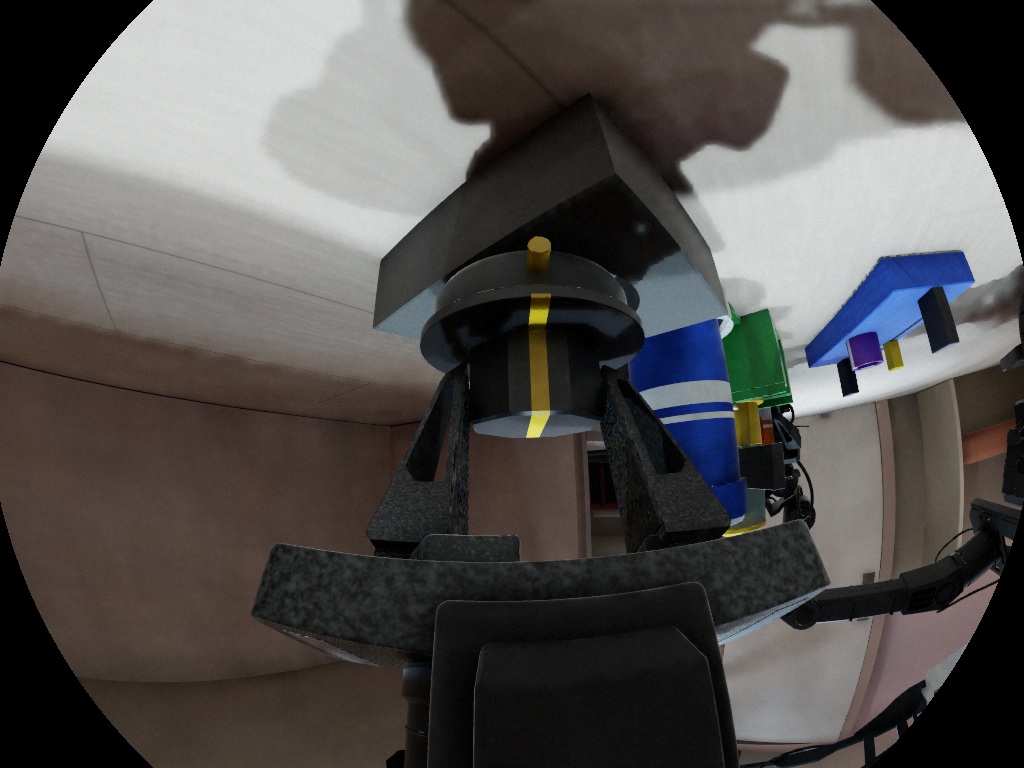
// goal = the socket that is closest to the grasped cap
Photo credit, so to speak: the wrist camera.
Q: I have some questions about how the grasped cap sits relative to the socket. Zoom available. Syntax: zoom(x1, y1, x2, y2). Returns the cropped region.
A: zoom(180, 0, 740, 560)
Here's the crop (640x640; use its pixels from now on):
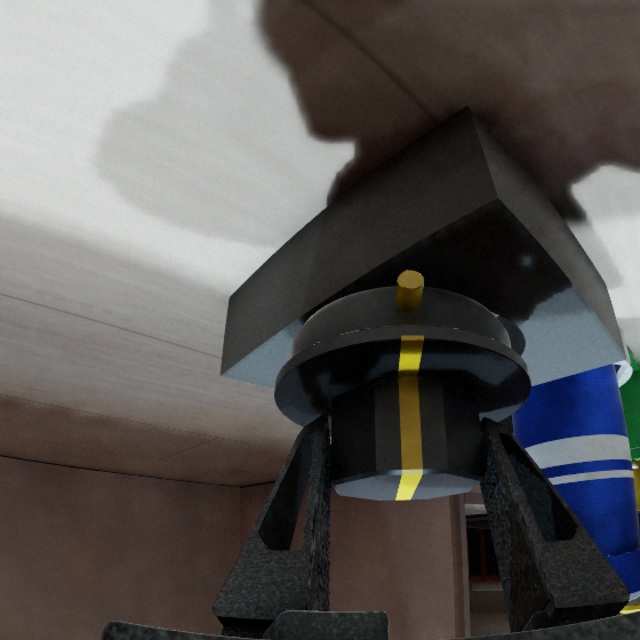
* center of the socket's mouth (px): (428, 356)
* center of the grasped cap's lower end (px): (400, 348)
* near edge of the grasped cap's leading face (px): (391, 284)
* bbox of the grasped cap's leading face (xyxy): [295, 284, 503, 390]
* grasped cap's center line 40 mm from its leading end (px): (406, 469)
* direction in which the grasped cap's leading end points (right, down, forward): [-0.02, -0.95, 0.30]
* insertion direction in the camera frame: [-0.04, -0.97, 0.23]
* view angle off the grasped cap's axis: 60 degrees
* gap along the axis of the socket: 12.0 mm
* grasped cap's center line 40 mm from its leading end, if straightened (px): (407, 470)
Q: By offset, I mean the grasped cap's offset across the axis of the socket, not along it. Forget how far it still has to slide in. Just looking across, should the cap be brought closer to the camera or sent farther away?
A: farther away
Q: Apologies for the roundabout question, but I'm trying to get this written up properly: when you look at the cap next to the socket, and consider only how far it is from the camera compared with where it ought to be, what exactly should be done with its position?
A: Move it farther from the camera
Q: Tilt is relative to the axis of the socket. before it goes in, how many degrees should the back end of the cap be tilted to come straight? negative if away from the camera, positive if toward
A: -4°
